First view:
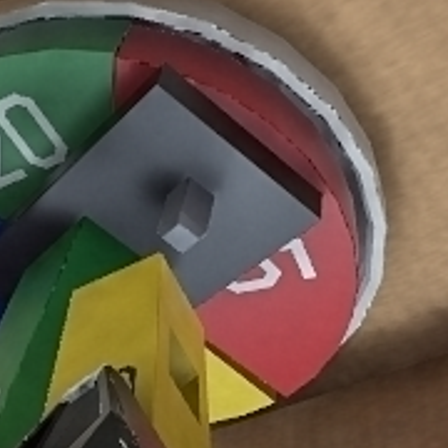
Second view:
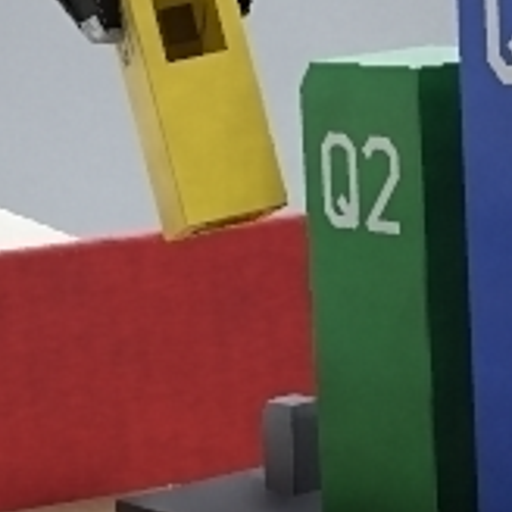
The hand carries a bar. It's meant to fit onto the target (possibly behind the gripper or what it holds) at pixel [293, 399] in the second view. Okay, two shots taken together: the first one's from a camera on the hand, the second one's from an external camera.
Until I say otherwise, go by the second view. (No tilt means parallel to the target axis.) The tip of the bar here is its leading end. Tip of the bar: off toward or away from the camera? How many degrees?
Toward, 13°
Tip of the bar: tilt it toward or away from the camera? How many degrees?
Away, 13°
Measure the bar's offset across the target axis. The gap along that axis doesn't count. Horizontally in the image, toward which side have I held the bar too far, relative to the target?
The left.
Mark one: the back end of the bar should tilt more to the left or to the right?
right
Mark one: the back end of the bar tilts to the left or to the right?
left
